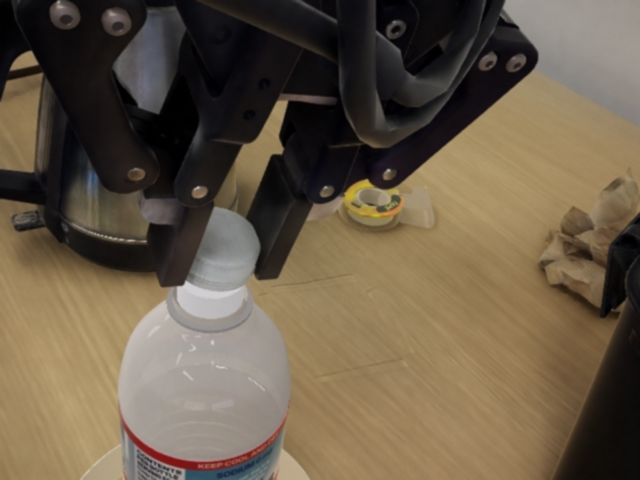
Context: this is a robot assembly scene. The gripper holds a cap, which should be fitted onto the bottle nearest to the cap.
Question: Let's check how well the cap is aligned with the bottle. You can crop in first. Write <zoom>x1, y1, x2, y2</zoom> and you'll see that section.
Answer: <zoom>150, 190, 270, 310</zoom>
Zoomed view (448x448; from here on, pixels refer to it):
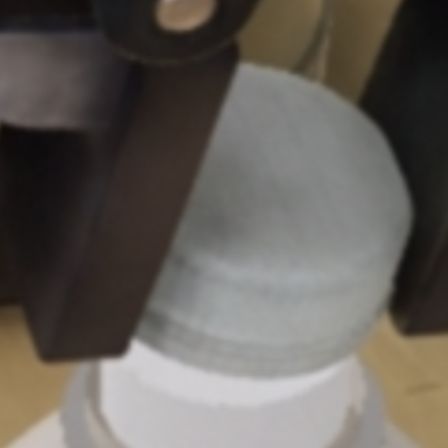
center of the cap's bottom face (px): (231, 258)
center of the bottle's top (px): (229, 320)
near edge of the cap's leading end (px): (222, 377)
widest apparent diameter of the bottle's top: 253 px
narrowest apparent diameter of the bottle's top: 164 px
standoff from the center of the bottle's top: 7.0 mm
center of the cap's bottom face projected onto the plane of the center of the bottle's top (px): (228, 319)
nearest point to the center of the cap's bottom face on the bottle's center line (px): (232, 259)
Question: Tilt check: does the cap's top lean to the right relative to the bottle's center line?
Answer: yes
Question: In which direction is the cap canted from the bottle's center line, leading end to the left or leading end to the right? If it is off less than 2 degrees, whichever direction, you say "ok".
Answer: left
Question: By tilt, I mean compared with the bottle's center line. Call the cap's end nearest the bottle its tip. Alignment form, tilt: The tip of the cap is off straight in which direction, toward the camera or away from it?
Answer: The tip is off straight by 5° away from the camera.
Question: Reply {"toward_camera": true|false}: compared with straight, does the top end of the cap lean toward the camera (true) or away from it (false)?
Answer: {"toward_camera": true}
